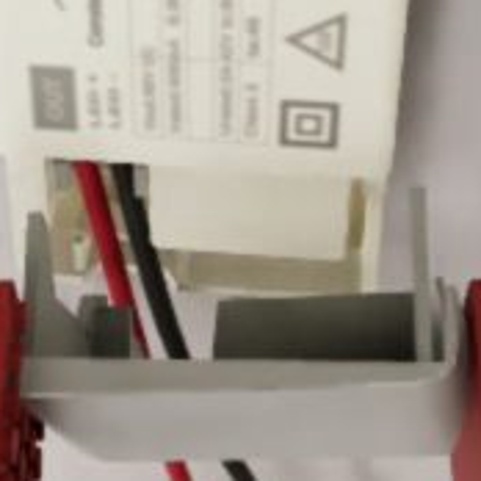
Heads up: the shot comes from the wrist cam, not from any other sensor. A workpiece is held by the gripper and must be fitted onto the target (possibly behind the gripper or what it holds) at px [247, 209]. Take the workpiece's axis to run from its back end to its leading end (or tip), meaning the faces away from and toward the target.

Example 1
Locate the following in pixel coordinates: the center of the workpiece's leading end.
(244, 243)
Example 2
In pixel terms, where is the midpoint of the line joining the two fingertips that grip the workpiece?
(245, 338)
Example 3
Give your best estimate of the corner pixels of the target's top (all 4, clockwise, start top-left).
(146, 152), (353, 166), (346, 264), (149, 249)
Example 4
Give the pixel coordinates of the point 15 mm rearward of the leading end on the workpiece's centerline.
(242, 400)
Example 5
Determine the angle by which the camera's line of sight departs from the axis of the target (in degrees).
41°
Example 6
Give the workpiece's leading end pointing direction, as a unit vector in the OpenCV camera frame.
[0.04, -0.90, 0.43]
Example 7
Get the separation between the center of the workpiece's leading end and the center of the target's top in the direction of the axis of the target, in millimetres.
8.8 mm
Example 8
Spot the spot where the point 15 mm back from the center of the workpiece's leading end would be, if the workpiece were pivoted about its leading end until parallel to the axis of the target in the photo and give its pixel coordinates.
(230, 360)
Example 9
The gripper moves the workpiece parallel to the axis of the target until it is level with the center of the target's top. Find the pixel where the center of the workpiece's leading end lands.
(252, 183)
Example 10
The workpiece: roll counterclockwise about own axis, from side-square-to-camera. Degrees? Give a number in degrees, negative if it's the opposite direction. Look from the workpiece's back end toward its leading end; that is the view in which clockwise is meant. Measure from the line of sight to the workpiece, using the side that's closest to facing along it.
12
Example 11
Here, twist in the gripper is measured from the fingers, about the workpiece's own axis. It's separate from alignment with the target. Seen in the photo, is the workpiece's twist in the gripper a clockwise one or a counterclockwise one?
It's a counterclockwise twist.
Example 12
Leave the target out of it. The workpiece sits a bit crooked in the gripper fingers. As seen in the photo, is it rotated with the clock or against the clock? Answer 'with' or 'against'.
against
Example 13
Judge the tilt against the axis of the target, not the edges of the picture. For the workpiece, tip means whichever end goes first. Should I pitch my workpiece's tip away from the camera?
Yes.
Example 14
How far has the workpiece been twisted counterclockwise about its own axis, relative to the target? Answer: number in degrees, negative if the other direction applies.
11
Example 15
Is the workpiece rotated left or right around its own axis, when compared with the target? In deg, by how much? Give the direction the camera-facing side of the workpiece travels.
left, 11°
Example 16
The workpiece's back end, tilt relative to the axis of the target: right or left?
right
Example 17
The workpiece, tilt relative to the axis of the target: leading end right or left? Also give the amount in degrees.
left, 6°
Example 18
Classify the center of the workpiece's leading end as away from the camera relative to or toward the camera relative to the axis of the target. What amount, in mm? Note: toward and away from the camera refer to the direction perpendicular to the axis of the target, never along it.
toward, 3.4 mm
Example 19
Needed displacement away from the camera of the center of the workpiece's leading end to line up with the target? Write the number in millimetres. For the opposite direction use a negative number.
3.4
